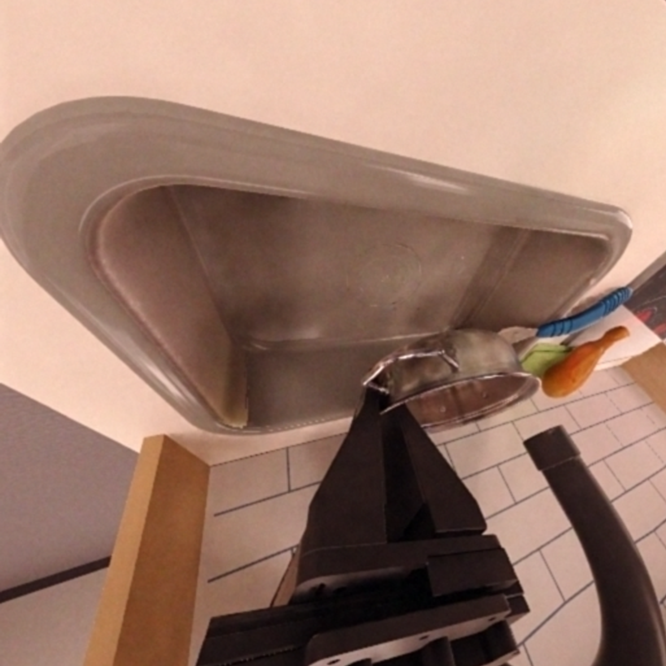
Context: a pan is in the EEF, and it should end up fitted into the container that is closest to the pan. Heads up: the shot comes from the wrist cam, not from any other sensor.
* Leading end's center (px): (438,365)
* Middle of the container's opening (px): (414,349)
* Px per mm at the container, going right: 1.6
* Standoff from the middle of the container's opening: 9.1 mm
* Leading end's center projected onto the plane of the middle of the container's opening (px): (433,354)
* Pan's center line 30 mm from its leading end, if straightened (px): (458,408)
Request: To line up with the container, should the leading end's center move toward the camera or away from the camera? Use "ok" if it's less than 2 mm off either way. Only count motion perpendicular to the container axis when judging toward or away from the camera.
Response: Toward
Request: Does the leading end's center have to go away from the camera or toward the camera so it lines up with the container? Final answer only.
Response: Toward
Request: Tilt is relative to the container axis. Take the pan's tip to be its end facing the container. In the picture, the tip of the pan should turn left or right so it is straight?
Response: left
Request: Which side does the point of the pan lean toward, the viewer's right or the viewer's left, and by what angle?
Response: The viewer's right, 8°
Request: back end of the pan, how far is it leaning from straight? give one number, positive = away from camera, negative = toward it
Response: +2°
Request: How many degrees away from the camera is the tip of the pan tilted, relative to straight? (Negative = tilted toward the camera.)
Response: -2°
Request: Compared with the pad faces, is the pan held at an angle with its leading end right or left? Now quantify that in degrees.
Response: Left, 11°
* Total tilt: 8°
